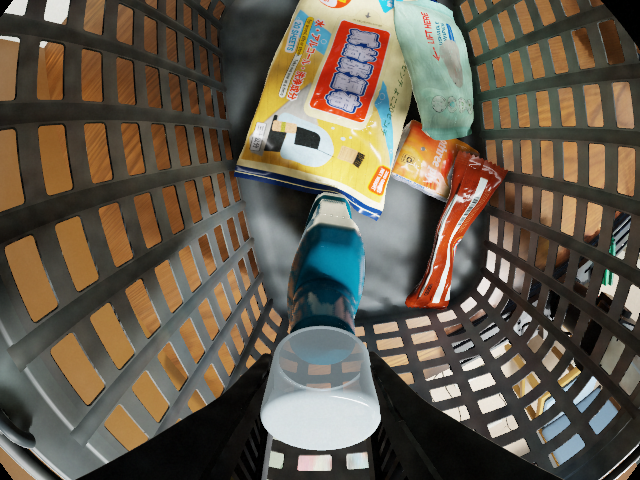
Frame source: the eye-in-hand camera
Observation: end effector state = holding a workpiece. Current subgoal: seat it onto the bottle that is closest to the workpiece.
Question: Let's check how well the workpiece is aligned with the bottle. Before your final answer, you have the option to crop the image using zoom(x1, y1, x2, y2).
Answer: zoom(210, 270, 420, 480)
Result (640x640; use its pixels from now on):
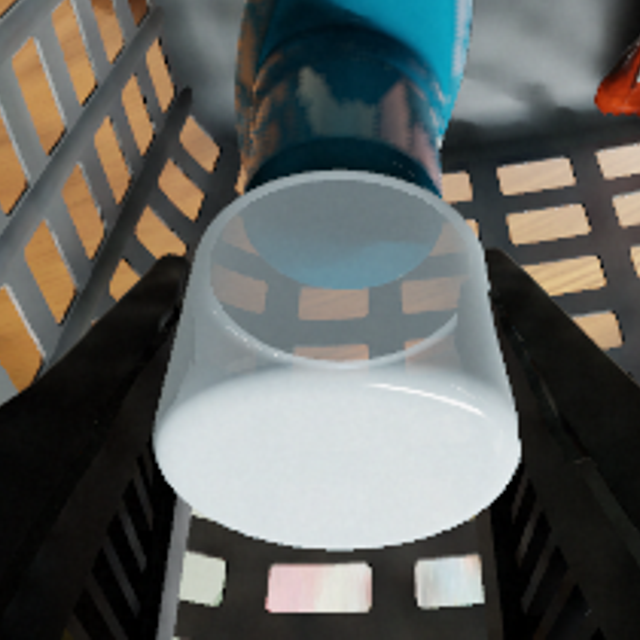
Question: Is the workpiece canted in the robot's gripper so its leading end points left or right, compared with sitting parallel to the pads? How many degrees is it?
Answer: 1° right
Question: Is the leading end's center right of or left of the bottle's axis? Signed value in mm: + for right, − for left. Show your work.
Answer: Leading end at [340, 280], bottle at [342, 225]
Gap along the axis ≈ 11.7 mm
Pushed straight on, it lands at [342, 216]
Its miss has a component of 0.1 px right
Scale that way ≈ 8.0 px/mm
Offset = 0.1 / 8.0 = 0.0 mm
Final answer: 0.0
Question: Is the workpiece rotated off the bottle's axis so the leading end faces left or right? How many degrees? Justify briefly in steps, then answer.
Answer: Leading end at [340, 280]
20 mm back along its center line: [337, 420]
If it were straight, that would be at [333, 419]
The difference has a component of 4.0 px right
At about 10.59 px/mm, that's 4.0 / 10.59 = 0.4 mm
Its tail end leans asin(0.4 / 20) = 1° that way, so its leading end points left
Final answer: 1° left
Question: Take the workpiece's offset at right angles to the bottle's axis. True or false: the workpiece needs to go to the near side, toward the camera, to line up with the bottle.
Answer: False
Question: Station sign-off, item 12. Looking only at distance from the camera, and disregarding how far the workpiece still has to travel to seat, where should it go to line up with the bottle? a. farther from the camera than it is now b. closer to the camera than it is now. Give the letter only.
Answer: a
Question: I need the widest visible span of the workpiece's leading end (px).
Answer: 291
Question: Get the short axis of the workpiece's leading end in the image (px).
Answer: 202
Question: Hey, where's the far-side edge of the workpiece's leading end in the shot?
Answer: [335, 369]
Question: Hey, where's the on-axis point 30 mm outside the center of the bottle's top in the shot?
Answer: [333, 414]
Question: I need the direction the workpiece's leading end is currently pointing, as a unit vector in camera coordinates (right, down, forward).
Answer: [0.02, -0.32, 0.95]
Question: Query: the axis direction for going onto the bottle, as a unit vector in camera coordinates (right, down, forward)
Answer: [0.04, -0.32, 0.95]
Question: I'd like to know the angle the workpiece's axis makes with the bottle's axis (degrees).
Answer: 1
